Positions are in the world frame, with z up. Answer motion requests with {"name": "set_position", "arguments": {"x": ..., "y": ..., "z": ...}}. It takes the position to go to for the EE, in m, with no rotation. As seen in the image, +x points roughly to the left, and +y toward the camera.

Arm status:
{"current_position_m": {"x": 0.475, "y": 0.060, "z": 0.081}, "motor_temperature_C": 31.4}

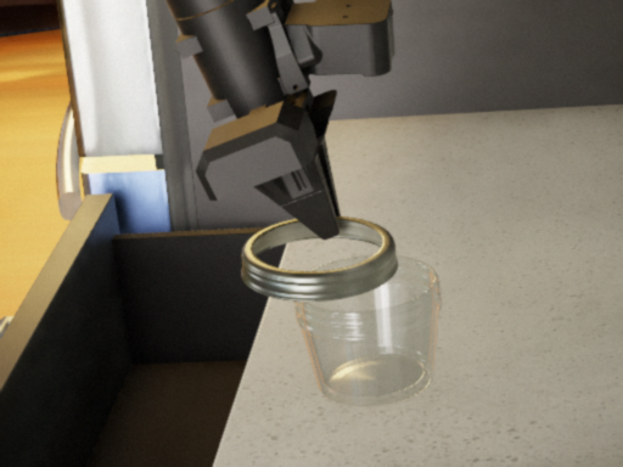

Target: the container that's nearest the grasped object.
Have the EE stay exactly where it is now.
{"name": "set_position", "arguments": {"x": 0.475, "y": 0.060, "z": 0.081}}
